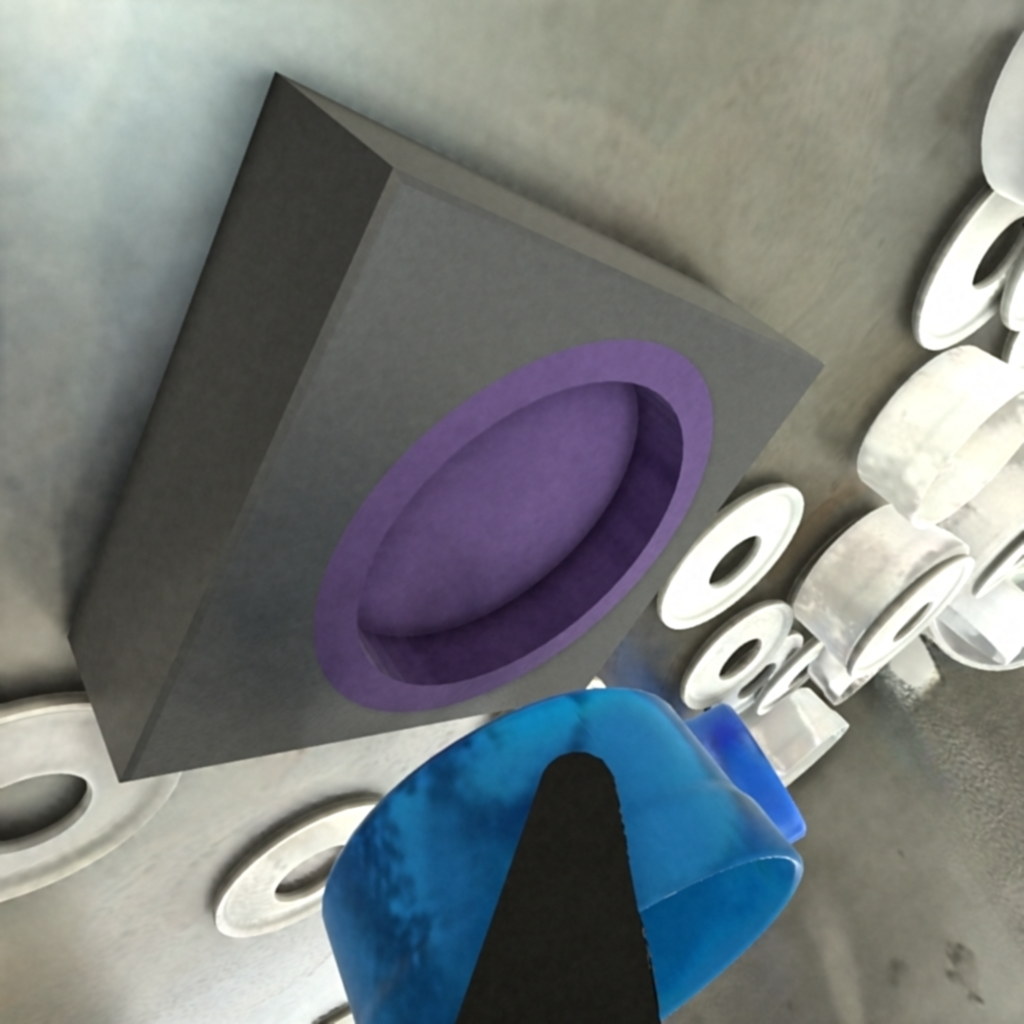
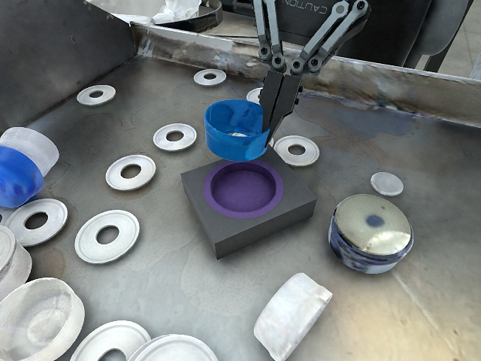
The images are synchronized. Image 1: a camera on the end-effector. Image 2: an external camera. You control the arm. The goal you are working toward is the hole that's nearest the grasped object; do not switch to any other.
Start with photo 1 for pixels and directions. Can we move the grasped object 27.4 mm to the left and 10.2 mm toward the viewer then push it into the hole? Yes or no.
No. That move goes the wrong way. Swing the grasped object's tail end 4° to the right and 6° away from the viewer, pivoting on its leading end. Move the grasped object 27.4 mm to the right and 10.2 mm toward the viewer. Then push it straight in.

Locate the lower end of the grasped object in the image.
(506, 812)

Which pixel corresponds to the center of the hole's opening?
(533, 548)

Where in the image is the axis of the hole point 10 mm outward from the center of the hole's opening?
(571, 591)

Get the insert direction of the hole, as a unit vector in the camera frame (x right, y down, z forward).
[-0.55, -0.62, 0.56]

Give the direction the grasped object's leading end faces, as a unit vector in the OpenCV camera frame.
[-0.46, -0.61, 0.64]

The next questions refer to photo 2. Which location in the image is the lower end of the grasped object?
(236, 143)

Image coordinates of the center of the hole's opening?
(243, 185)

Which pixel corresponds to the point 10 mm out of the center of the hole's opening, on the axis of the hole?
(243, 178)

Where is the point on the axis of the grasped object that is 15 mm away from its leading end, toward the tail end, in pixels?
(238, 129)

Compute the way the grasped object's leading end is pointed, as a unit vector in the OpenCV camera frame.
[-0.09, 0.72, 0.69]

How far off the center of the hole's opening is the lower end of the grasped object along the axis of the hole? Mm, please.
26.5 mm

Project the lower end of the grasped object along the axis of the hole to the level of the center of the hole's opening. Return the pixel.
(237, 163)

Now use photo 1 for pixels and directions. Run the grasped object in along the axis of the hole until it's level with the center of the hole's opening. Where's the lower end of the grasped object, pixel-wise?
(417, 679)

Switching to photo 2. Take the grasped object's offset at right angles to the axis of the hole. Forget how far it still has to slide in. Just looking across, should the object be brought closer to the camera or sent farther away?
closer

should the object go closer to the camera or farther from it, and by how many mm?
closer to the camera, 28.8 mm
